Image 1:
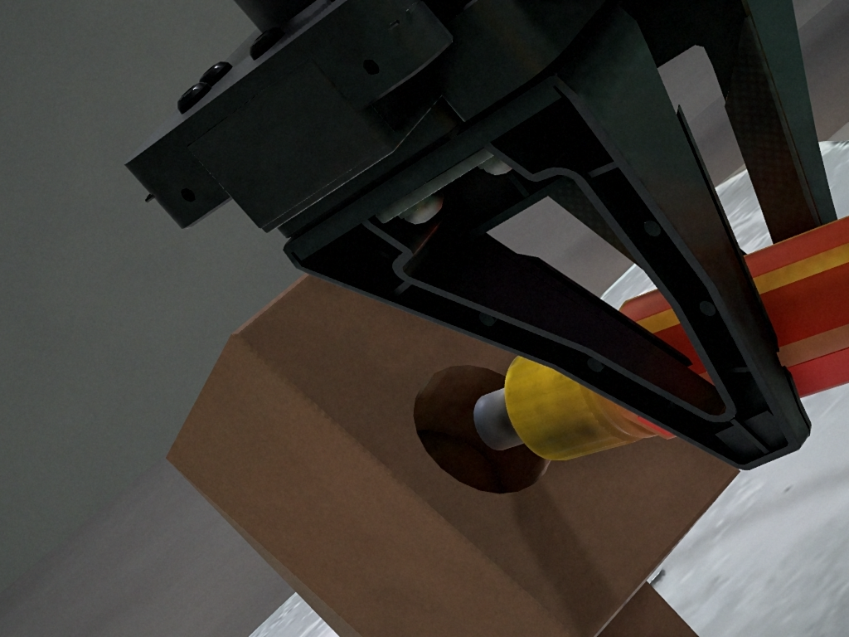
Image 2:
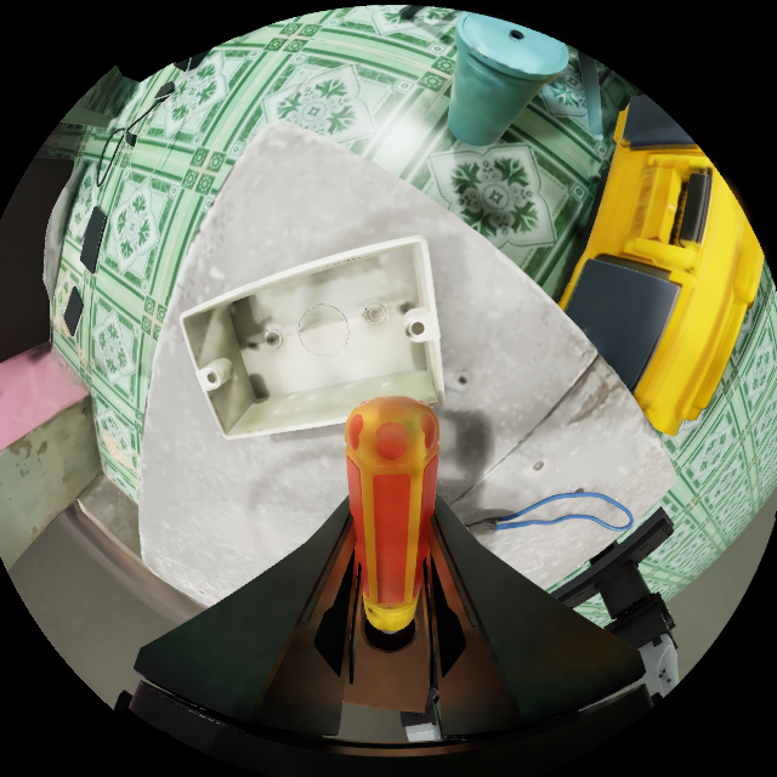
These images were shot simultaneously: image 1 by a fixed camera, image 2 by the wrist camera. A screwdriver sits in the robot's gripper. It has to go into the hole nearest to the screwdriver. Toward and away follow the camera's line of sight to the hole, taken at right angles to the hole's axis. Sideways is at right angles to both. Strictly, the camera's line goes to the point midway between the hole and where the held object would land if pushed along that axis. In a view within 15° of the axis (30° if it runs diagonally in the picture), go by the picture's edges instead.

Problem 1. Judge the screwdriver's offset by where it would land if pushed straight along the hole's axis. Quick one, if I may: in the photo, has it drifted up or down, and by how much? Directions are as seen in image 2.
Up, 0.6 mm
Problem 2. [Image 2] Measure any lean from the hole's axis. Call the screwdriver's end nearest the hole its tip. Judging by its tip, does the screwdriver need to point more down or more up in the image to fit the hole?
up
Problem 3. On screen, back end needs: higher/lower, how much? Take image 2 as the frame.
Lower, 24.9°
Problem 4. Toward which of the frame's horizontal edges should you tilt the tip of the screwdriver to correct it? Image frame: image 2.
Toward the top edge
